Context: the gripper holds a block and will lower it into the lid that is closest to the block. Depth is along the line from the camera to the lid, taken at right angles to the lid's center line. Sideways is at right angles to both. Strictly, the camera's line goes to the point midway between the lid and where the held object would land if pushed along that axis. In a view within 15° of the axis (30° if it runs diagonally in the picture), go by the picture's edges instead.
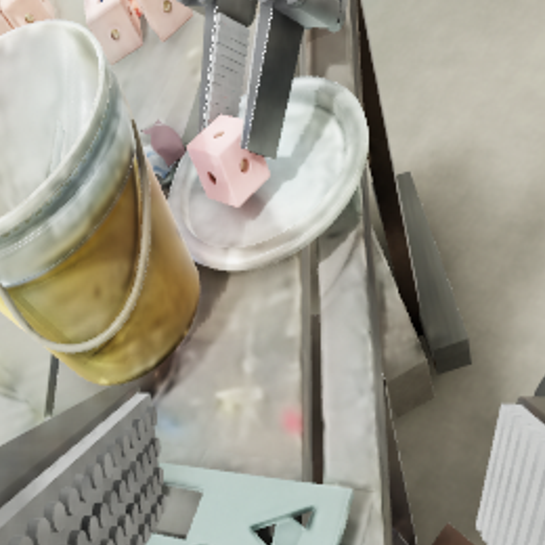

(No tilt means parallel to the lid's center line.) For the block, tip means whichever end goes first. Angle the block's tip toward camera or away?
away
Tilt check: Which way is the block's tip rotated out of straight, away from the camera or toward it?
The tip is rotated 10° toward the camera.
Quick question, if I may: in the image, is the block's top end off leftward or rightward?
It is off 6° rightward.
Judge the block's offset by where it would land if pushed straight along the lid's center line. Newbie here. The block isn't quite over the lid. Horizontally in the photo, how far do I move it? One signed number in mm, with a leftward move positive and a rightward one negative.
-16.6 mm
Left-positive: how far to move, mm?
-16.6 mm
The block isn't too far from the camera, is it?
No, it isn't.
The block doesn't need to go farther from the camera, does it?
Yes, it does.
